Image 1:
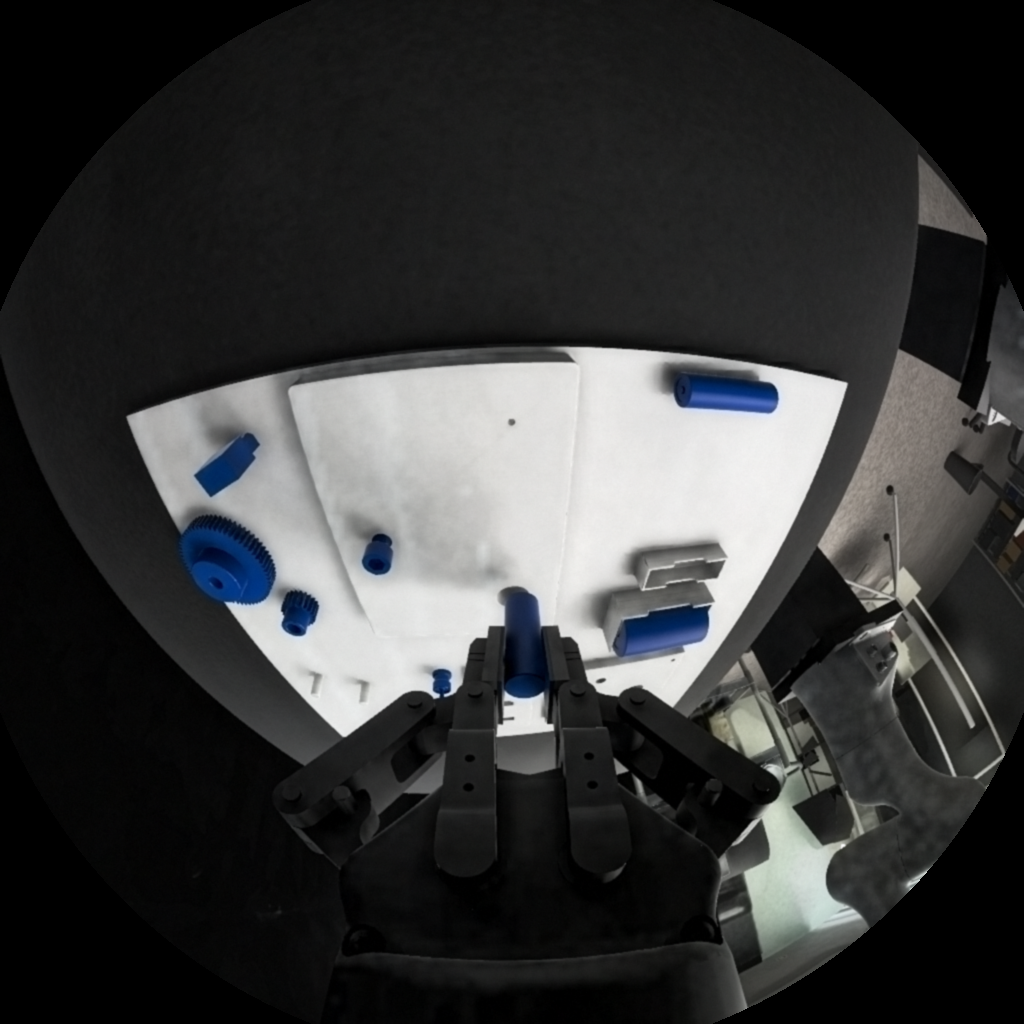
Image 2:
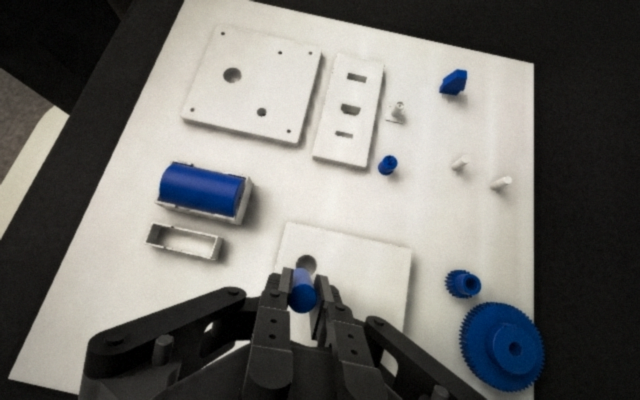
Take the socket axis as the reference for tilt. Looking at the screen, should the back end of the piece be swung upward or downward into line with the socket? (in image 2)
upward

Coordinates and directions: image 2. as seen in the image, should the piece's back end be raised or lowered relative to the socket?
it should be raised.

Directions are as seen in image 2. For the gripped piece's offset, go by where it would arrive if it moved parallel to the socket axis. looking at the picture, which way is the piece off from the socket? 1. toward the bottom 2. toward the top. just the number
1

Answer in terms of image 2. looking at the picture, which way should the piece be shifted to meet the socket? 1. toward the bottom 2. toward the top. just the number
2

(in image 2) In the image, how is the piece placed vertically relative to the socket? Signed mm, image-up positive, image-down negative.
-9.8 mm

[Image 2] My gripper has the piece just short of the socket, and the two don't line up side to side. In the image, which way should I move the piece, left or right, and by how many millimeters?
Right, 5.0 mm

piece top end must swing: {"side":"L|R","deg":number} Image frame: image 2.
{"side":"L","deg":3}
